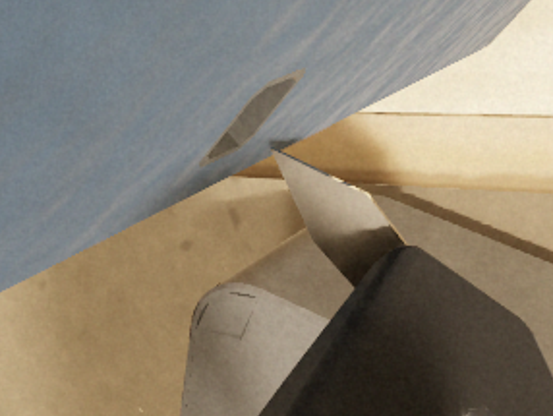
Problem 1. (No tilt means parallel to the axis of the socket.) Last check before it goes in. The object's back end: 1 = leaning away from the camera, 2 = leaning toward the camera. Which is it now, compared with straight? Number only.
1
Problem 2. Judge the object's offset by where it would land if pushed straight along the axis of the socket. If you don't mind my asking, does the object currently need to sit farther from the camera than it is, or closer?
closer
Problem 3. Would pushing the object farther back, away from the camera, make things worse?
Yes
